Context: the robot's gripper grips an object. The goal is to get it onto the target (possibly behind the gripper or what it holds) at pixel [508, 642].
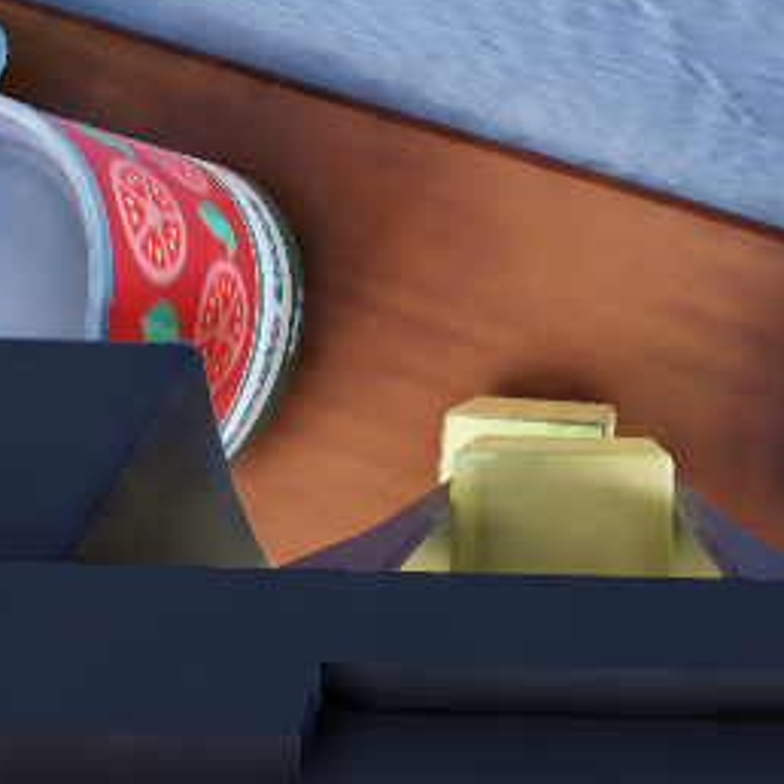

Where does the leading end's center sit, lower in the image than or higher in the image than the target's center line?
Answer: higher
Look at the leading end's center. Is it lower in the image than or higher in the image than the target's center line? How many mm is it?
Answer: 14.0 mm higher
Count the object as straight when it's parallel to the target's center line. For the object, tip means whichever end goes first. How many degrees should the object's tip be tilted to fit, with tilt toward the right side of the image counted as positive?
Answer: 5°
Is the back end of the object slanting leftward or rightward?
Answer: It slants rightward.
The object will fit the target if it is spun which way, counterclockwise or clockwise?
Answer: clockwise
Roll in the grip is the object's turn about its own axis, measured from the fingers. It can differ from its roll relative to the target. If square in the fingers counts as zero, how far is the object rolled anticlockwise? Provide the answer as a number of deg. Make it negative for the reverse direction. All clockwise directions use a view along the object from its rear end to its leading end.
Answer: 1
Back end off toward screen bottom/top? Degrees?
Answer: Toward screen top, 3°
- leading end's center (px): (562, 559)
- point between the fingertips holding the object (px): (556, 506)
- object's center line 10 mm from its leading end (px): (562, 572)
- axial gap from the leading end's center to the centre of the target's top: 17.0 mm
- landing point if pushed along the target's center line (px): (573, 533)
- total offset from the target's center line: 17.4 mm
